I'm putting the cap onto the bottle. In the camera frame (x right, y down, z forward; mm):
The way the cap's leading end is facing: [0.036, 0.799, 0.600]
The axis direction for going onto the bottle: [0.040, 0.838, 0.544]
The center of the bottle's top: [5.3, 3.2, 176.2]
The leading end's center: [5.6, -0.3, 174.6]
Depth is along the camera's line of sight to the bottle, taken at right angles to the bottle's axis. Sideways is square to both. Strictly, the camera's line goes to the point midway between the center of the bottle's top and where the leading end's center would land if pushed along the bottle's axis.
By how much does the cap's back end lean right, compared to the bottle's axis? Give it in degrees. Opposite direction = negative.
0
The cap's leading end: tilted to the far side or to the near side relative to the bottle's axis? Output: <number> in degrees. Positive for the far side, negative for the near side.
4
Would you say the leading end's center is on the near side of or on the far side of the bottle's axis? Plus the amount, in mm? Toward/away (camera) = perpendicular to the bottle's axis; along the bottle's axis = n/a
0.6 mm to the far side
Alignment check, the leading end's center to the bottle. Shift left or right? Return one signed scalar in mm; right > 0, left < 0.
-0.5
